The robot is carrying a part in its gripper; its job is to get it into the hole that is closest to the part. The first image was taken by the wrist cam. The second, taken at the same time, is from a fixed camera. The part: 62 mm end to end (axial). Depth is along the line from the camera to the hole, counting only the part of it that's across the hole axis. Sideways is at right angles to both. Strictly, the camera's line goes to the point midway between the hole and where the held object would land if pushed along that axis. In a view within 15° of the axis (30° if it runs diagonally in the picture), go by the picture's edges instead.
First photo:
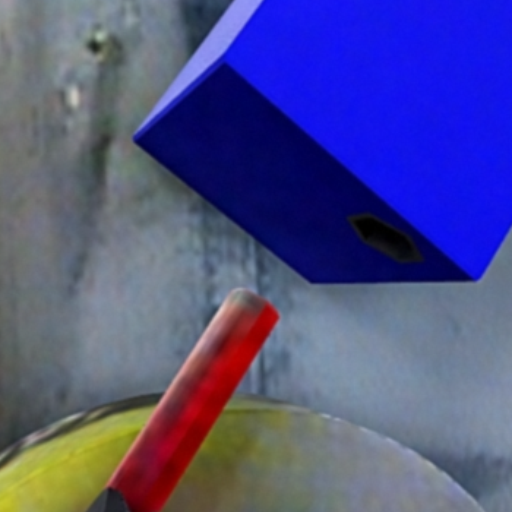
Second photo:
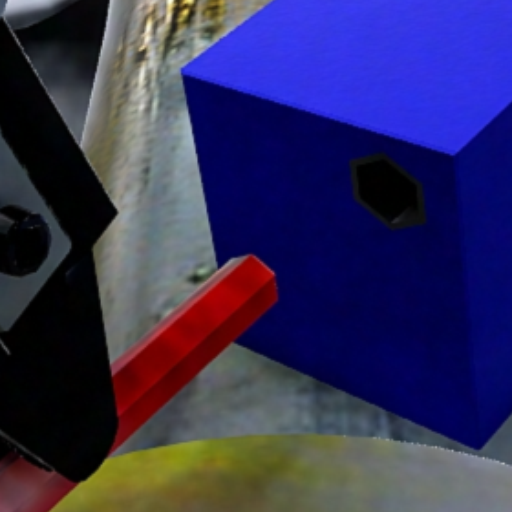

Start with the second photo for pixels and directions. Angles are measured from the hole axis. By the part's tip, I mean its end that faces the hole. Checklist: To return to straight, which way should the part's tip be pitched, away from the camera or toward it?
The tip should be pitched 2° toward the camera.

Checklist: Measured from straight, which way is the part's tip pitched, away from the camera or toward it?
The tip is pitched 2° away from the camera.

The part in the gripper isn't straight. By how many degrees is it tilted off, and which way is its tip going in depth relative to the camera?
2°, tip away from the camera

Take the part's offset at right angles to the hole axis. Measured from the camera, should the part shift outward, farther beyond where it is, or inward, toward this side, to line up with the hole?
Inward
